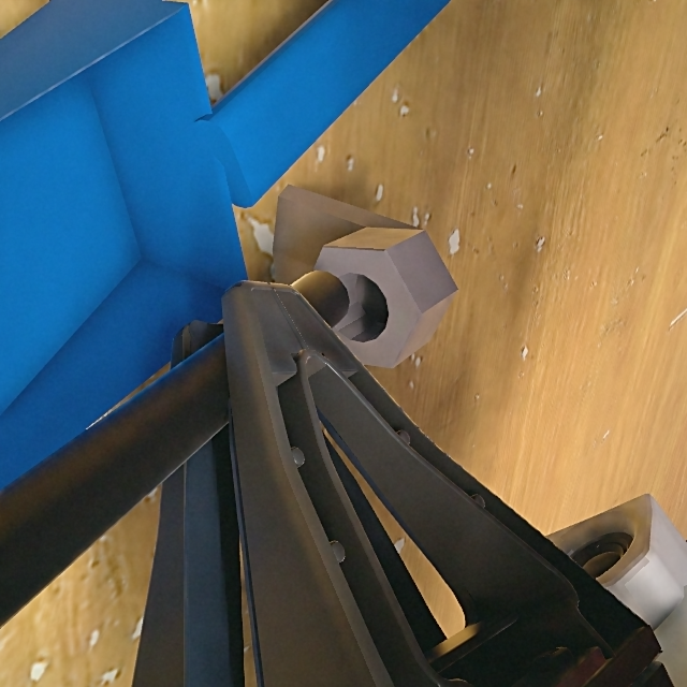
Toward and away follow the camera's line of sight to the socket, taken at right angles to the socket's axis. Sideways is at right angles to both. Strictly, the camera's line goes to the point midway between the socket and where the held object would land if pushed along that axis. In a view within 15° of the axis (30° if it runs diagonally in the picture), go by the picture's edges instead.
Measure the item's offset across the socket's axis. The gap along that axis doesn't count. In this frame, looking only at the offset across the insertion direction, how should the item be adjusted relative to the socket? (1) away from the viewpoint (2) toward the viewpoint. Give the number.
1
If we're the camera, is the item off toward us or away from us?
toward us
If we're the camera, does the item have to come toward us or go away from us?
away from us
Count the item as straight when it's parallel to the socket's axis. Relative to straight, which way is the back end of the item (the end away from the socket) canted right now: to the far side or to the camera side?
Camera side
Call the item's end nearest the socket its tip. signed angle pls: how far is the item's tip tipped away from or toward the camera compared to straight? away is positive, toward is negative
+6.3°
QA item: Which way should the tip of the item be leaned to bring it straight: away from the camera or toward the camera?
The tip should be leaned 6.3° toward the camera.
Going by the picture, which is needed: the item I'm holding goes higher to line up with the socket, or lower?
lower
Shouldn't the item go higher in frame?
No
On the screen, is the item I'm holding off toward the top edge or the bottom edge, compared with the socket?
top
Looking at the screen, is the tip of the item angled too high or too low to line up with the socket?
Too high
